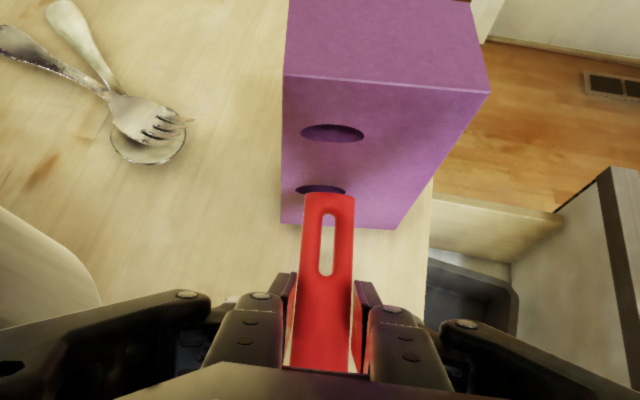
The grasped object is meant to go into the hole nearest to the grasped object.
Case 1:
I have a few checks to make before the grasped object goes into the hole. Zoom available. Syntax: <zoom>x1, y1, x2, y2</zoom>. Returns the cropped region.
<zoom>220, 120, 500, 400</zoom>
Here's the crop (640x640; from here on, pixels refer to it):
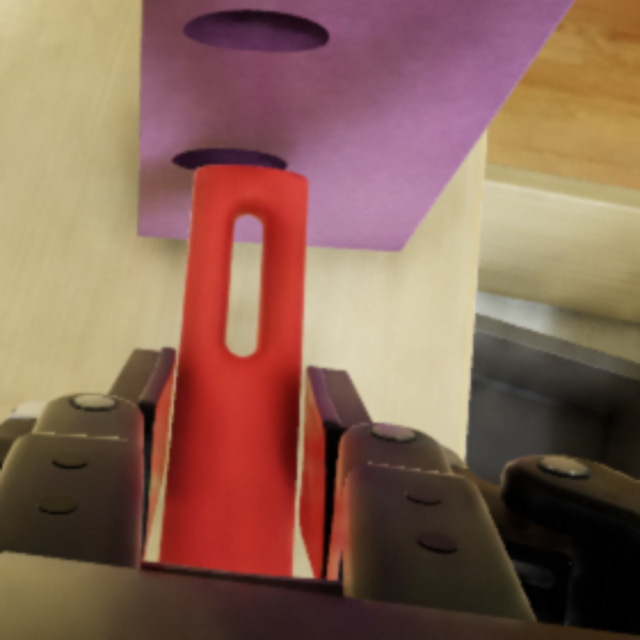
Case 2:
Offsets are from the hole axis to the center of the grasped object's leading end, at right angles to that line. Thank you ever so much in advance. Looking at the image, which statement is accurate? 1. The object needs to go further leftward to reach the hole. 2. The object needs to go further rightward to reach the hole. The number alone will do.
1
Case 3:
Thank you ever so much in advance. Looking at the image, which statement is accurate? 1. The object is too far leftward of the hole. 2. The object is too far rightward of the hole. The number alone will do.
2
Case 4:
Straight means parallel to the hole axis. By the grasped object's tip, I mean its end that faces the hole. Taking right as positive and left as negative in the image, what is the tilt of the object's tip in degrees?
4°
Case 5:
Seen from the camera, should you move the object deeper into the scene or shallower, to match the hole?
Deeper
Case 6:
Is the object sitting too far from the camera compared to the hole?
No
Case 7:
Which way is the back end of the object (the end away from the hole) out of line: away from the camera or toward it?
Away from the camera
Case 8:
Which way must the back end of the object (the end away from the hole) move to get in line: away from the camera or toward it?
Toward it
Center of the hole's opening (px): [230, 161]
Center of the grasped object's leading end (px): [253, 169]
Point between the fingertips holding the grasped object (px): [234, 421]
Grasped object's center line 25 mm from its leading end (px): [242, 296]
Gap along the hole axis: 6.6 mm
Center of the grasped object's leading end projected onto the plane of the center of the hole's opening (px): [253, 139]
